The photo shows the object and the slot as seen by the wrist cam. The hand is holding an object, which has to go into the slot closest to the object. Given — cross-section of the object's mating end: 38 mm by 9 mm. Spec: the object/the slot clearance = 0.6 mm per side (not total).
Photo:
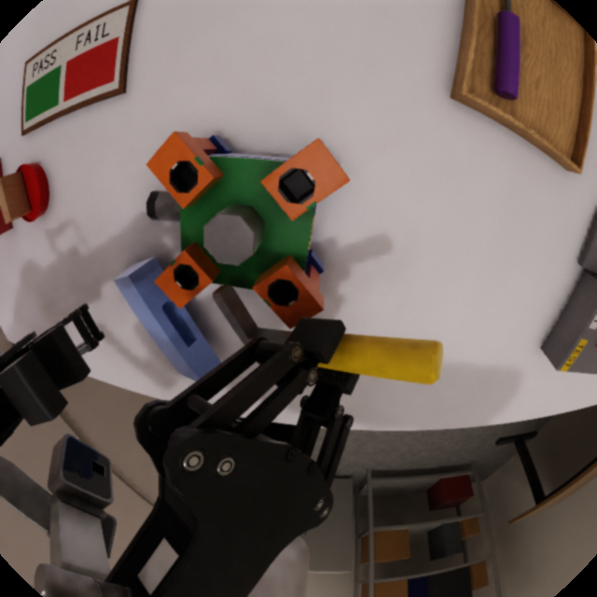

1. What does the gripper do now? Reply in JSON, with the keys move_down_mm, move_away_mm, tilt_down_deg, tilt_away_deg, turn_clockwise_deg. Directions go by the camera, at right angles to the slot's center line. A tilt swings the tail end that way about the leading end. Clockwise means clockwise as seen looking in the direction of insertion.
{"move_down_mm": 8.0, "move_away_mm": 5.4, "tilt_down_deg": -1, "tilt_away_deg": 4, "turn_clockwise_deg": 2}

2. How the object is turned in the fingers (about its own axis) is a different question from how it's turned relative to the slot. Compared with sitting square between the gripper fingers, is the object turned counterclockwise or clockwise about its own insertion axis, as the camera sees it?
Clockwise

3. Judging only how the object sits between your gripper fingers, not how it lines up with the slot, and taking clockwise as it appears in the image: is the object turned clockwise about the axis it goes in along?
Yes
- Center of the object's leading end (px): (234, 317)
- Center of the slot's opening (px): (179, 323)
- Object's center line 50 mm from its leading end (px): (305, 323)
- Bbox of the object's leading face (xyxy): [211, 285, 255, 346]
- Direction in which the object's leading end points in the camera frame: [-0.75, 0.00, 0.66]
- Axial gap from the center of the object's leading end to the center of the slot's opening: 71.7 mm
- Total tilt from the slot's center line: 4.2°
